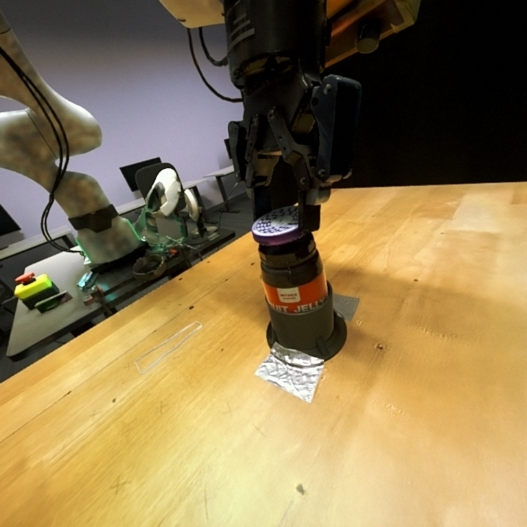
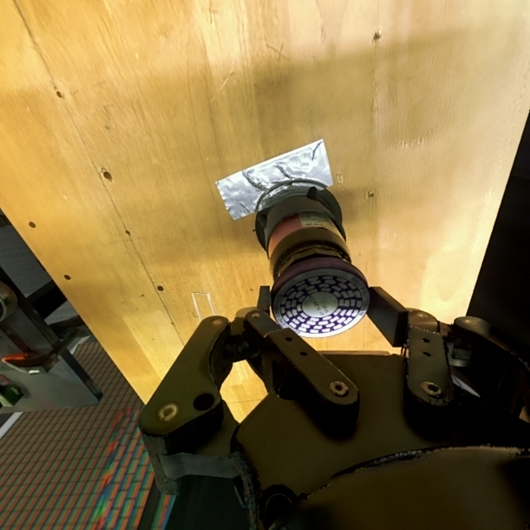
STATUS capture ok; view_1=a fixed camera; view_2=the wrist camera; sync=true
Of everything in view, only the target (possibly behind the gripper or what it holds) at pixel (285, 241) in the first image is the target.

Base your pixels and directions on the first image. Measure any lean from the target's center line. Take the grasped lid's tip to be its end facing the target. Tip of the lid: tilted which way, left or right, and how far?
3.9° to the right

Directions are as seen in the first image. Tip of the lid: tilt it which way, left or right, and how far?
3.9° to the left

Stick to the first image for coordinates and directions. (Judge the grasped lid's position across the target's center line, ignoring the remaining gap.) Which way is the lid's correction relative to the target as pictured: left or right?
Left

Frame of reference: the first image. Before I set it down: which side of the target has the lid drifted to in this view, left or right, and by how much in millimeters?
Right, 1.3 millimeters

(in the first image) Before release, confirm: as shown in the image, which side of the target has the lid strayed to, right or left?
Right

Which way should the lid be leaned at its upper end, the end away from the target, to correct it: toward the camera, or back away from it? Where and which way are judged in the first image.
Back away from it

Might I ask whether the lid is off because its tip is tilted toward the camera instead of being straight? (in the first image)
No

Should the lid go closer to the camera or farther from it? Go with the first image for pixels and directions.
Closer
